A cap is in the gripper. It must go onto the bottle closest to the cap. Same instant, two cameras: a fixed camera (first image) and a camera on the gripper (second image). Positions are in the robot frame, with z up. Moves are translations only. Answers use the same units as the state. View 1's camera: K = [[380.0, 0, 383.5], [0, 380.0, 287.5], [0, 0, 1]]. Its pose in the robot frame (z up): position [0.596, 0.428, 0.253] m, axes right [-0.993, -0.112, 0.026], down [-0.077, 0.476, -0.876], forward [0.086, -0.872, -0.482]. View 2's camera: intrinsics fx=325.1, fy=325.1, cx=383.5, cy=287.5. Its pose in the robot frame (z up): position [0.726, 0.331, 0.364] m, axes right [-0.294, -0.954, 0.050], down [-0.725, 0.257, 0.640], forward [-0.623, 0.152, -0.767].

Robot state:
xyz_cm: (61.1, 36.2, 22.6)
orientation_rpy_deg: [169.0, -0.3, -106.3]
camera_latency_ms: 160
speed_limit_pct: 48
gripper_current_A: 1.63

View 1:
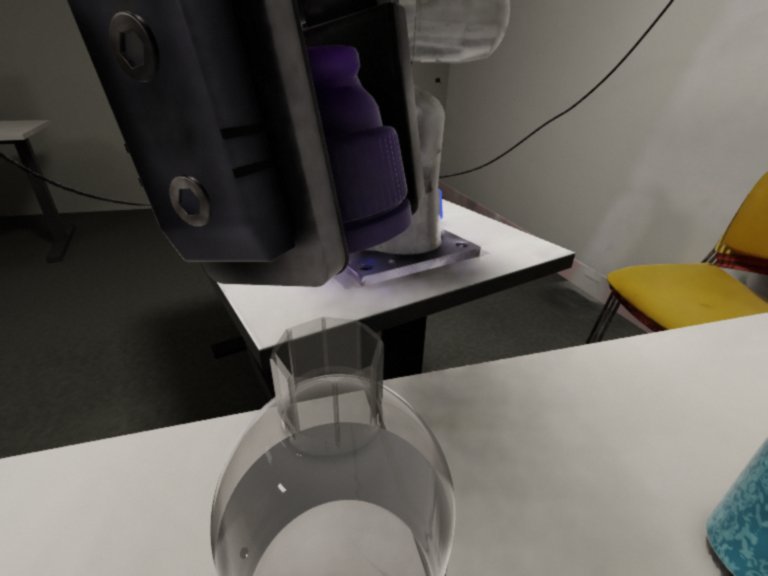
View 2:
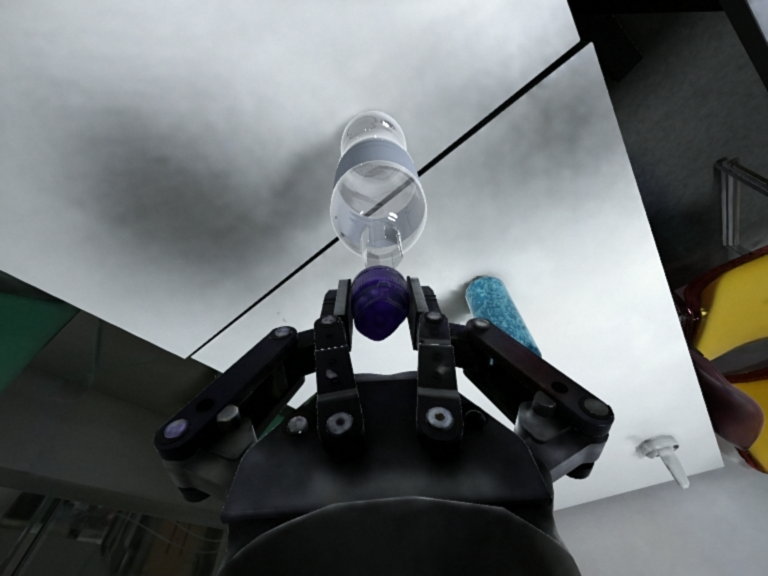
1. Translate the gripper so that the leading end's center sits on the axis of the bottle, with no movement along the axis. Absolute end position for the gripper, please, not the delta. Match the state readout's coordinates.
(61.3, 35.9, 22.6)
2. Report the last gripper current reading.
1.63 A
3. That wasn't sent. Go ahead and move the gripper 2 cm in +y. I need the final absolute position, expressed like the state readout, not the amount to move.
(61.1, 38.2, 22.6)
